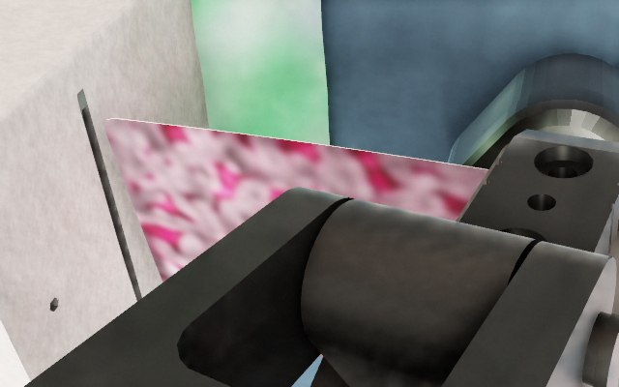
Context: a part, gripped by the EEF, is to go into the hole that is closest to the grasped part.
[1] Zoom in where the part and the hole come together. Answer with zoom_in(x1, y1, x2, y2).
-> zoom_in(10, 0, 360, 350)
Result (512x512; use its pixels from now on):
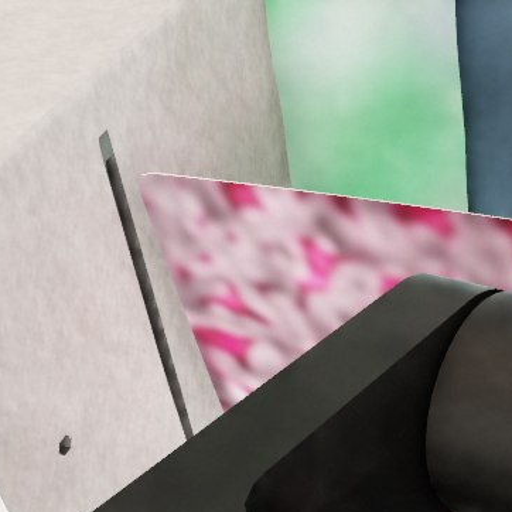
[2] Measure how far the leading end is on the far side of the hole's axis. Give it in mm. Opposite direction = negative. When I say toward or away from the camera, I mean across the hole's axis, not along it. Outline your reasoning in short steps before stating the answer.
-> Leading end at (195, 335), hole at (157, 326)
Gap along the axis ≈ 5.4 mm
Pushed straight in, it lands at (162, 328)
Its miss has a component of 5.9 px away from the camera
Scale that way ≈ 3.48 px/mm
Offset = 5.9 / 3.48 = 1.7 mm
Answer: 1.7
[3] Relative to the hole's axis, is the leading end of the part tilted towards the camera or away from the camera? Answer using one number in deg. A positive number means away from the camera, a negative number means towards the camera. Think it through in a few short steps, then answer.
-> If it were straight, the part would be seen about 62° from end-on
It's seen about 53° from end-on
Its rear end leans 62 - 53 = 9° towards the camera, so its leading end points away from the camera
Answer: 9
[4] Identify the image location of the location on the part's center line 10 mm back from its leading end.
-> (251, 347)
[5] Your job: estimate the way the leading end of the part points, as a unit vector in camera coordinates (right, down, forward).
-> [-0.89, -0.16, 0.42]
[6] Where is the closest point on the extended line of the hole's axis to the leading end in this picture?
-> (189, 333)
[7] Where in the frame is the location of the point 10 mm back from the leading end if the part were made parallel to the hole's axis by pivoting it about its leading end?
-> (257, 347)
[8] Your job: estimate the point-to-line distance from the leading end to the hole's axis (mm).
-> 1.7
